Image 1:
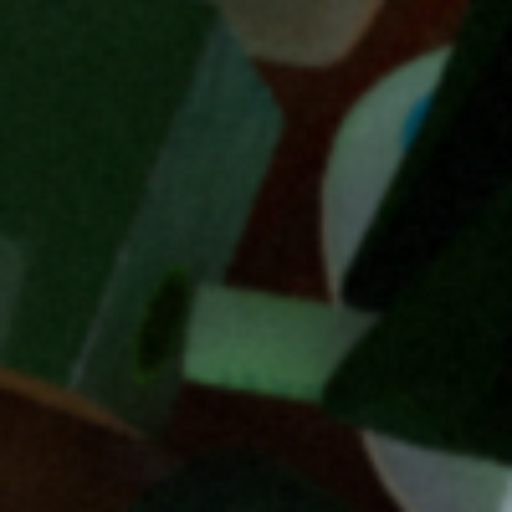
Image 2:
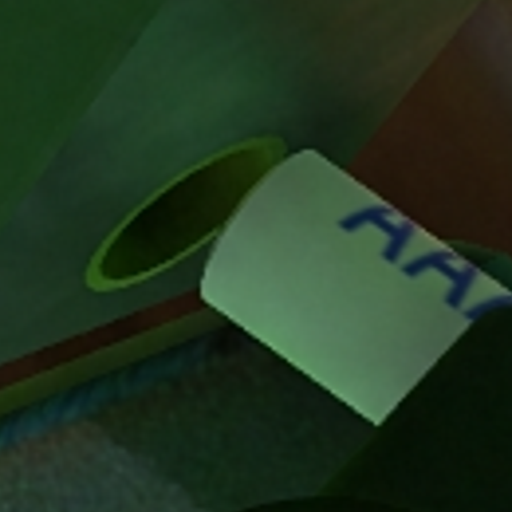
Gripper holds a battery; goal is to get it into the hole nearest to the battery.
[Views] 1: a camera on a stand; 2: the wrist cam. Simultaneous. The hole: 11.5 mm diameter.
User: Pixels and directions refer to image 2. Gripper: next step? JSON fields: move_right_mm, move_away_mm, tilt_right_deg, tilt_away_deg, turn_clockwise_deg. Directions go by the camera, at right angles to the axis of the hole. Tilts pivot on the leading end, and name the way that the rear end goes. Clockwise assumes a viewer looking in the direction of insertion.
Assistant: {"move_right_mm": -2.7, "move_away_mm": -1.7, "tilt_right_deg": -16, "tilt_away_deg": 0, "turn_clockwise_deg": 0}

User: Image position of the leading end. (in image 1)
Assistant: (188, 330)

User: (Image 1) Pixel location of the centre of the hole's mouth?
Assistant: (161, 324)

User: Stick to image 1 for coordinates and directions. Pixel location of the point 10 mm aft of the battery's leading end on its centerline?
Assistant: (281, 345)

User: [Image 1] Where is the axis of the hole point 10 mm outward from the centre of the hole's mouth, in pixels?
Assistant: (248, 355)

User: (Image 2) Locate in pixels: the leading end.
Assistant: (252, 220)

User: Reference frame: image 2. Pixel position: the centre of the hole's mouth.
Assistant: (186, 214)

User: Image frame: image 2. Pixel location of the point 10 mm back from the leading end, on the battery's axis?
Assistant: (394, 323)

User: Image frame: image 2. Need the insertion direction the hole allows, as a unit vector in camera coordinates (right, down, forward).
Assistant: [-0.61, -0.78, 0.15]

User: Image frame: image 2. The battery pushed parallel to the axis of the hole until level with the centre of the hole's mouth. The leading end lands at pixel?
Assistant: (231, 192)

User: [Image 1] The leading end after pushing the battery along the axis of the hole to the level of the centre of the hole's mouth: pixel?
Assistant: (171, 324)
